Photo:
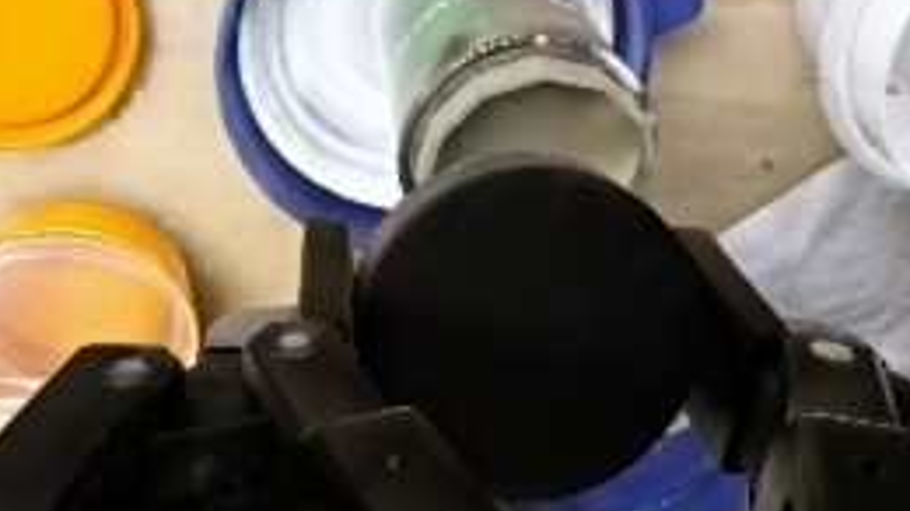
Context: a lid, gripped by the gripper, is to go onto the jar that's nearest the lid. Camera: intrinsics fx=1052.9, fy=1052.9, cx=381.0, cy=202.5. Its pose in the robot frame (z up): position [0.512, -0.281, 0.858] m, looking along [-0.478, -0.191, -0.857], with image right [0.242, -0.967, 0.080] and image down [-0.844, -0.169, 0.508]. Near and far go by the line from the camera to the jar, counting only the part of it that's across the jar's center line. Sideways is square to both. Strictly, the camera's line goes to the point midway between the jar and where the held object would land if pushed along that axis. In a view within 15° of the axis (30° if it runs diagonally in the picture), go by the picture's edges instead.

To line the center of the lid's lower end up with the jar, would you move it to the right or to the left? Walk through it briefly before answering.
Leading end at [514, 314], jar at [539, 184]
Gap along the axis ≈ 36.5 mm
Pushed straight on, it lands at [476, 193]
Its miss has a component of 62.2 px to the left
Scale that way ≈ 5.57 px/mm
Offset = 62.2 / 5.57 = 11.2 mm
Answer: right
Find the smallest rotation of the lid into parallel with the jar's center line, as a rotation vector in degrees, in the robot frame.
[5, -19, 0]
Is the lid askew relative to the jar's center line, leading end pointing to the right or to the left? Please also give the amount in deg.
left, 6°
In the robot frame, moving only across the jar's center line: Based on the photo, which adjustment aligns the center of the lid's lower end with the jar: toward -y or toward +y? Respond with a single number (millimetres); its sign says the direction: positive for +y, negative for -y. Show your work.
Move to the right ≈ 11.2 mm, along [0.57, -0.82, 0.00]
Move further from the camera ≈ 2.8 mm, along [-0.82, -0.57, 0.00]
y: 11.2 × -0.82 + 2.8 × -0.57 = -10.8 mm
Answer: -10.8
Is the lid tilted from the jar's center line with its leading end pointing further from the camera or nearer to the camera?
further
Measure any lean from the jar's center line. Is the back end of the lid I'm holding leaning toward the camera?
Yes.
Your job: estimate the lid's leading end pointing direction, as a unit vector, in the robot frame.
[-0.32, -0.09, -0.94]
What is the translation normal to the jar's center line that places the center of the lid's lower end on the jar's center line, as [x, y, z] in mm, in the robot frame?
[4.1, -10.7, 0.0]
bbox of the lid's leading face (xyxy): [349, 150, 677, 468]
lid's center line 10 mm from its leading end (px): [527, 335]
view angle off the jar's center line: 32°
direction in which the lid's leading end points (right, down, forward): [-0.06, -0.19, 0.98]
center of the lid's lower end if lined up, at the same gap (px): [590, 303]
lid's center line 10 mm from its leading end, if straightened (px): [527, 356]
